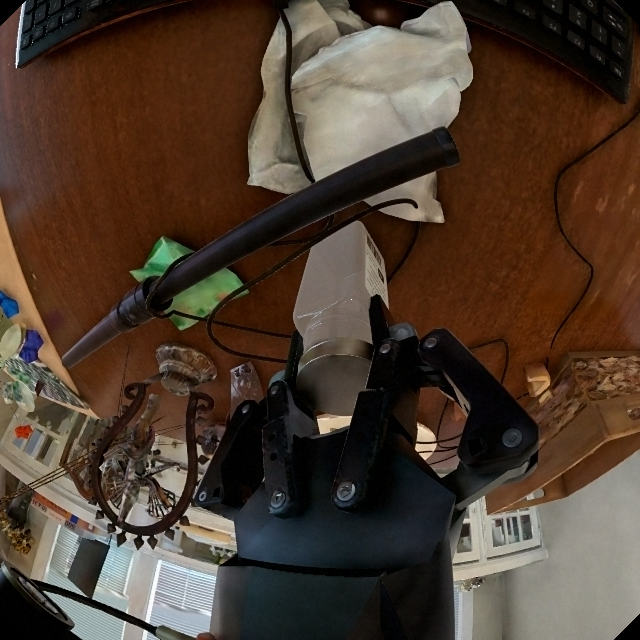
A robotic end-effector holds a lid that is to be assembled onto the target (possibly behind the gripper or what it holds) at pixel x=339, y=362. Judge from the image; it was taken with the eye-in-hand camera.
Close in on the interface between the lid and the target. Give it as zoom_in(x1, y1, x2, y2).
zoom_in(270, 300, 430, 460)
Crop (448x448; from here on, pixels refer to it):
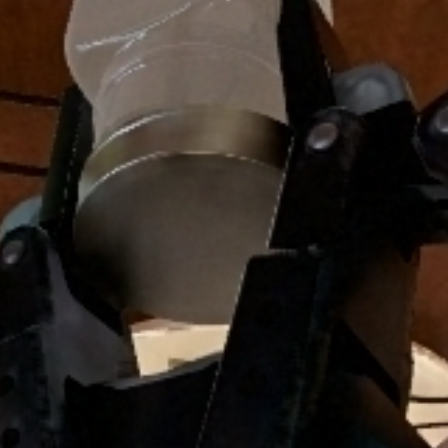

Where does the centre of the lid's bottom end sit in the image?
[208, 203]

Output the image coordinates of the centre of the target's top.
[195, 174]

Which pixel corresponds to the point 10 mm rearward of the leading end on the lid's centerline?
[204, 246]

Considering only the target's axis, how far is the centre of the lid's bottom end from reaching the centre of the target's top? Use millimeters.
3.9 mm

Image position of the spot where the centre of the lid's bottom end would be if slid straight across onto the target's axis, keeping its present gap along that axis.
[194, 192]

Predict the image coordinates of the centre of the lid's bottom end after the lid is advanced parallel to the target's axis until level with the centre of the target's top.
[209, 185]

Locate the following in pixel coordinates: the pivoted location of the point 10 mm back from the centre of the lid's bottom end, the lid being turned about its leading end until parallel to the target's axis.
[205, 250]

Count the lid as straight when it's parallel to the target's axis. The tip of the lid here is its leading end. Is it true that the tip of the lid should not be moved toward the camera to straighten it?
No

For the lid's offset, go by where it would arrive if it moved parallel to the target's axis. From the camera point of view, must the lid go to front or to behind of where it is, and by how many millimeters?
To front, 2.8 mm

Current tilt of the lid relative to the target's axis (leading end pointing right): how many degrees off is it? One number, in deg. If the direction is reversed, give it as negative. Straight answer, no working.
+1.2

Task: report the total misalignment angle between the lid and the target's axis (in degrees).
6.5°
